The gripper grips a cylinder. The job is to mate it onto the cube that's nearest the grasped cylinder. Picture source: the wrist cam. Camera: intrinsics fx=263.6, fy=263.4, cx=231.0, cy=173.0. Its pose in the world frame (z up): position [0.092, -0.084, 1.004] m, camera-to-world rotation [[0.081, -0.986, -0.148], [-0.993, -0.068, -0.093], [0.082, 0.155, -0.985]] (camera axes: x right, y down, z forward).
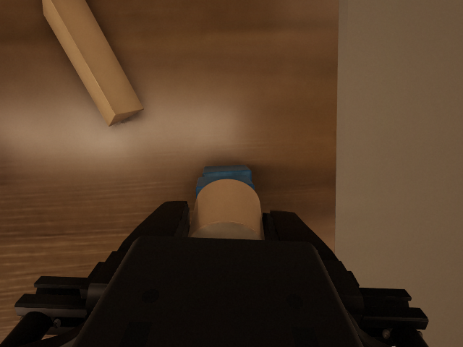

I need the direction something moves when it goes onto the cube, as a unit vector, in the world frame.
[0.00, 0.00, -1.00]
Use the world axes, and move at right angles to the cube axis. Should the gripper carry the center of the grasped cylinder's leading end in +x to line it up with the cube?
No
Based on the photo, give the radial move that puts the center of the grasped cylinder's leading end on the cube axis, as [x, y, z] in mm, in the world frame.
[-6.0, -0.2, 0.0]
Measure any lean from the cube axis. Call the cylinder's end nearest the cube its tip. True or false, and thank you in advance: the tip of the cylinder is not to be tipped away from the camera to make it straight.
False
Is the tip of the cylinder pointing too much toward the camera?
Yes
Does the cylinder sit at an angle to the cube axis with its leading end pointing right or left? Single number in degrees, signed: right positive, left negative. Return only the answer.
9
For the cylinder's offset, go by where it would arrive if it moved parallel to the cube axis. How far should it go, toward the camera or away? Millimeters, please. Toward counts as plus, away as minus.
-6 mm
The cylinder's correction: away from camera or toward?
Away from the camera.
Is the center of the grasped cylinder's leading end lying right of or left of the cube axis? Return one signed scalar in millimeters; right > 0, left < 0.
2
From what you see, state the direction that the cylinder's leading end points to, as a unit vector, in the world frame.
[0.34, -0.06, -0.94]
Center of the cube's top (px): (225,213)
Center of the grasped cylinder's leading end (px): (227,206)
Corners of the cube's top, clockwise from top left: (194,186), (254,183), (255,238), (197,242)
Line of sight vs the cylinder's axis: 36°
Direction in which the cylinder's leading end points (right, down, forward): [0.01, -0.48, 0.88]
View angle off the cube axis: 18°
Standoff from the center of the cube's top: 9 mm
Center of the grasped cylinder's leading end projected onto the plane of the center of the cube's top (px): (226,201)
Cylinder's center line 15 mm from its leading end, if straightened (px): (230,216)
